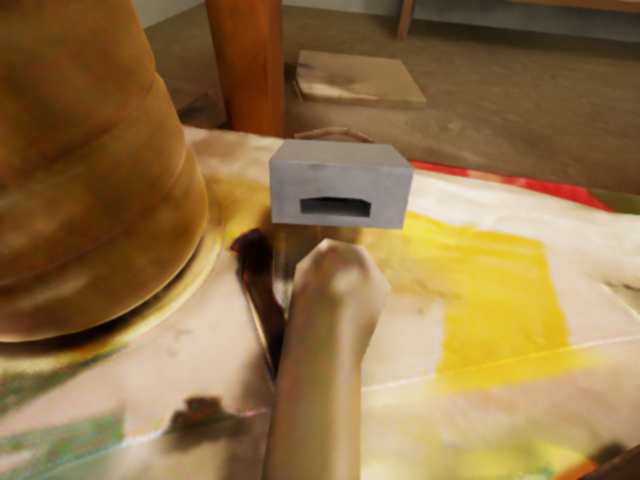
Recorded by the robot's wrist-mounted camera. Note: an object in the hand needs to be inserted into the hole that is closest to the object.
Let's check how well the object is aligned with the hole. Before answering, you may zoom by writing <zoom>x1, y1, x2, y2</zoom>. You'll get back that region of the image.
<zoom>210, 110, 580, 480</zoom>
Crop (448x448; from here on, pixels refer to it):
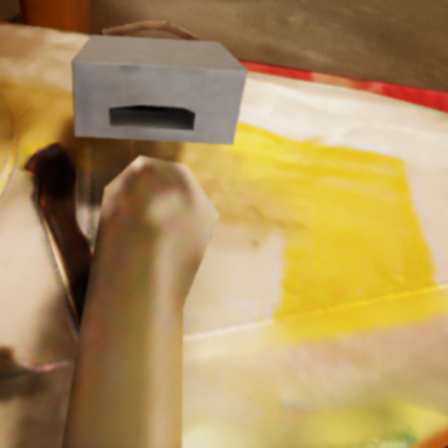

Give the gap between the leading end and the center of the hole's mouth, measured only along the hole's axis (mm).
22.5 mm

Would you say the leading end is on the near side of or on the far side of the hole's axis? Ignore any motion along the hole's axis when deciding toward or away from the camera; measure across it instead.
near side

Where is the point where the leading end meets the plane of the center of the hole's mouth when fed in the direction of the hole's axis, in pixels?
(155,113)

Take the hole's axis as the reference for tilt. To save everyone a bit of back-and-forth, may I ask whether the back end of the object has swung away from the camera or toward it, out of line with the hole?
Away

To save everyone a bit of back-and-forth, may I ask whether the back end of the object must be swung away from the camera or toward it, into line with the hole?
Toward

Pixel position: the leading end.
(159,161)

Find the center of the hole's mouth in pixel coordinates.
(151,117)

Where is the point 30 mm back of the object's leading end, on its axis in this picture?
(155,364)

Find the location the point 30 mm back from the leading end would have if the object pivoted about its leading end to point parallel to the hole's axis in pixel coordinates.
(172,317)

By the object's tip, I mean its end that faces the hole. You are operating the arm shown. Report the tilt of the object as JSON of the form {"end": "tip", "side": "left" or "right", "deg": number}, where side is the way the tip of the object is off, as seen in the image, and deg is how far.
{"end": "tip", "side": "right", "deg": 4}

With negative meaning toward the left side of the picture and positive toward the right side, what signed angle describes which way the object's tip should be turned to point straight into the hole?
-4°

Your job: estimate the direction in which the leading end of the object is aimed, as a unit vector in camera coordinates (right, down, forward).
[0.07, -0.73, 0.68]
